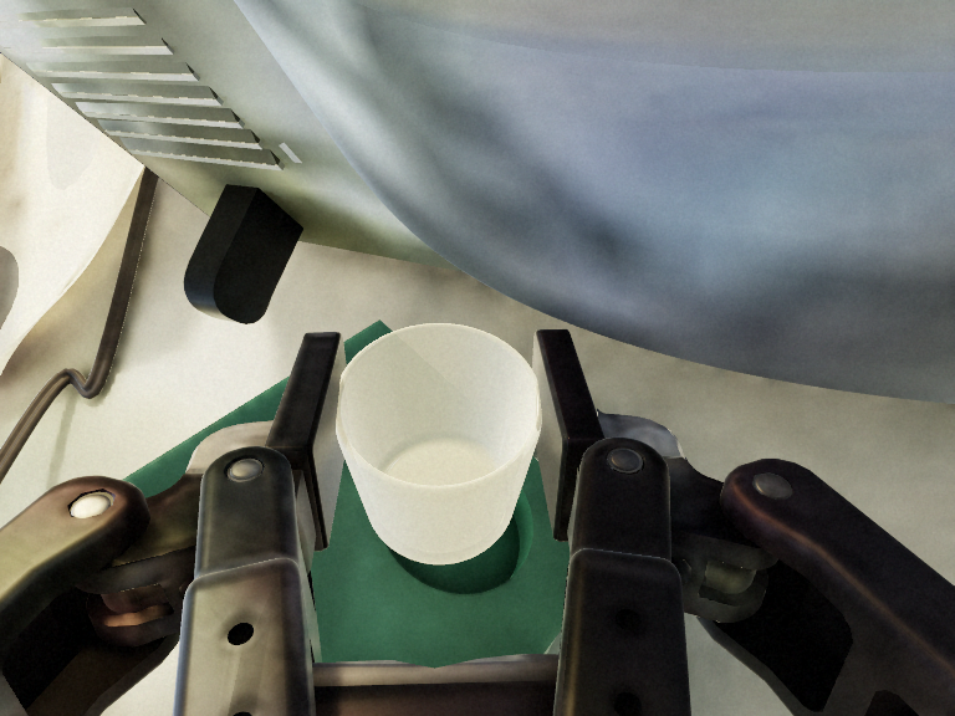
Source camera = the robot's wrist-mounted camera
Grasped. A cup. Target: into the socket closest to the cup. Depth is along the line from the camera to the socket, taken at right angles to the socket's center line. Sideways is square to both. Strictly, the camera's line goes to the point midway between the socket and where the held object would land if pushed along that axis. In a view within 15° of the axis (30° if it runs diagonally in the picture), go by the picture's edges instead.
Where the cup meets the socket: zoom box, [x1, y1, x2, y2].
[280, 340, 610, 670]
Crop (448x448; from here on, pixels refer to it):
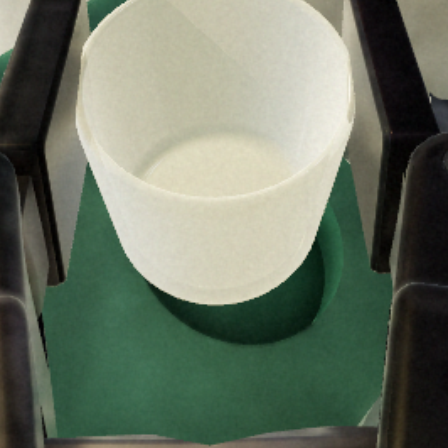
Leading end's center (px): (218,214)
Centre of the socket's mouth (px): (240,235)
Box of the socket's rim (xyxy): [132, 141, 343, 344]
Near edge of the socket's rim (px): (190,328)
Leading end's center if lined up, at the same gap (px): (251,217)
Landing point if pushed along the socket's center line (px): (208,233)
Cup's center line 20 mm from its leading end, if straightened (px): (249,155)

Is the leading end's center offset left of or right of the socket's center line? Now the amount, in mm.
5.2 mm left

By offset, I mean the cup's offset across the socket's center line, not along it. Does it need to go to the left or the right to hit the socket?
right

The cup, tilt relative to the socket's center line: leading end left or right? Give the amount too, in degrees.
14 deg right

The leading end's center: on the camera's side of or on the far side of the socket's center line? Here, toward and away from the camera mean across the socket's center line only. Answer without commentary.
Camera's side
